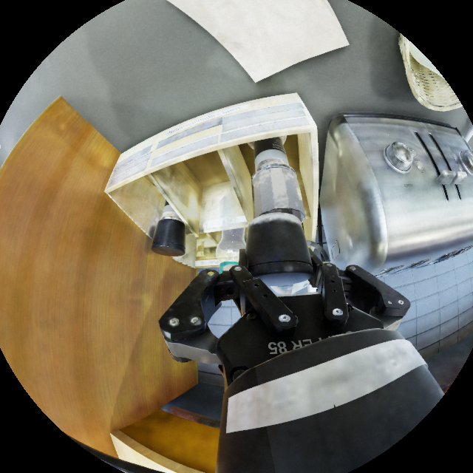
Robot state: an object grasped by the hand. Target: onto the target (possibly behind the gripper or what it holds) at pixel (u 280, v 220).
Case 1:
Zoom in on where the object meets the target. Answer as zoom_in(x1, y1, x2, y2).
zoom_in(180, 160, 330, 310)
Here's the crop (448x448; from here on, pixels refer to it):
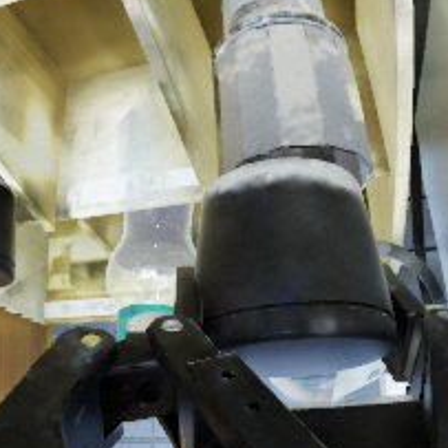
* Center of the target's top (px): (298, 182)
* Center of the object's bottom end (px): (281, 198)
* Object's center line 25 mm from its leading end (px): (287, 273)
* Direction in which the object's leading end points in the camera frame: [0.02, -0.91, 0.42]
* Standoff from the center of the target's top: 6.8 mm
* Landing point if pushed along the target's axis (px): (279, 179)
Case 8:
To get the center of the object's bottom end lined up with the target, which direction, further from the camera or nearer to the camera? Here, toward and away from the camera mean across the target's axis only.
Further
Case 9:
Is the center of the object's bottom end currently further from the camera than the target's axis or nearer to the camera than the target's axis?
Nearer
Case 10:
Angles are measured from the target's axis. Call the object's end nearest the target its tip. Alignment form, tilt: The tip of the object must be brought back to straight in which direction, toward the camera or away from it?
The tip must be brought back 3° toward the camera.
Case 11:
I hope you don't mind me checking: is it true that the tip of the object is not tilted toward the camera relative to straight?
Yes
